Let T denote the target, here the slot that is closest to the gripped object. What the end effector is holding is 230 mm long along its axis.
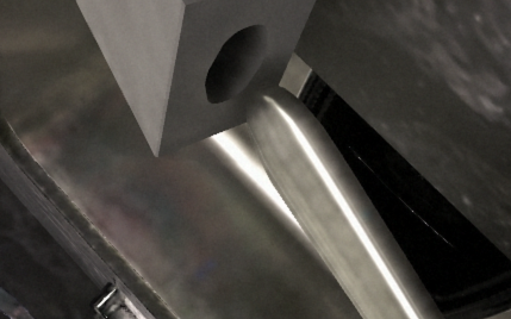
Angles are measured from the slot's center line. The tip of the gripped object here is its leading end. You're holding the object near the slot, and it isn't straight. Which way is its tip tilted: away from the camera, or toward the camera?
toward
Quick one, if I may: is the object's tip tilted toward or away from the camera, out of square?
Toward
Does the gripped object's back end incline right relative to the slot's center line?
yes
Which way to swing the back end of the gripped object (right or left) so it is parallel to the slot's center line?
left
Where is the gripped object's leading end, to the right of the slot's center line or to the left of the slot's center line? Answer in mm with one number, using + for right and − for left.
0
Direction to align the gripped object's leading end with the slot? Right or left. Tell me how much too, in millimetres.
0 mm
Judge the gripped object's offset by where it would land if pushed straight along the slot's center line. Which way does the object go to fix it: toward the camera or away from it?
Toward the camera, 9 mm.
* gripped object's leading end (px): (253, 91)
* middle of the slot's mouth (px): (236, 66)
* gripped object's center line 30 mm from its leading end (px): (354, 244)
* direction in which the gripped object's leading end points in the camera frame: [-0.54, -0.80, 0.27]
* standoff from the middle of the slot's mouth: 2 mm
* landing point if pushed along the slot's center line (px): (248, 83)
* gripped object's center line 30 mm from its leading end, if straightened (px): (345, 249)
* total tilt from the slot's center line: 4°
